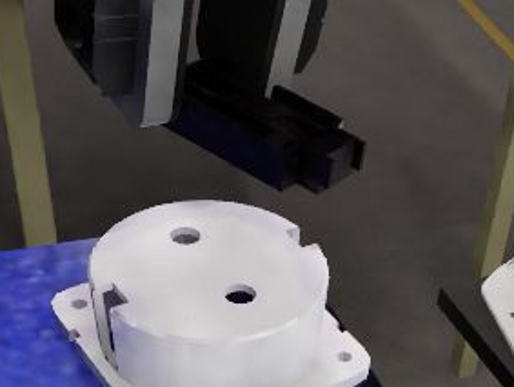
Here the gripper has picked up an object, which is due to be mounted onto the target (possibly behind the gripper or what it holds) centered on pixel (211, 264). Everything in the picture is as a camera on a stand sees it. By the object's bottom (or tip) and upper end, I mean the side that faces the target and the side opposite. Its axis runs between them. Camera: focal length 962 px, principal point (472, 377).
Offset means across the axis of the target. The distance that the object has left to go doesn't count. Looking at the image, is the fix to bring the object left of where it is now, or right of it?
The fix is to bring it left.
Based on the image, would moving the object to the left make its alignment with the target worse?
No
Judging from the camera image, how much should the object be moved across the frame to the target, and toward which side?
7.4 mm toward the left
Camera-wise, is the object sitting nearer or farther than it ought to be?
farther
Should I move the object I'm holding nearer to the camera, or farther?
I should move it nearer.
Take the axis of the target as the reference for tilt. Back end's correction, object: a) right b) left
b
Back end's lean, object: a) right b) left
a
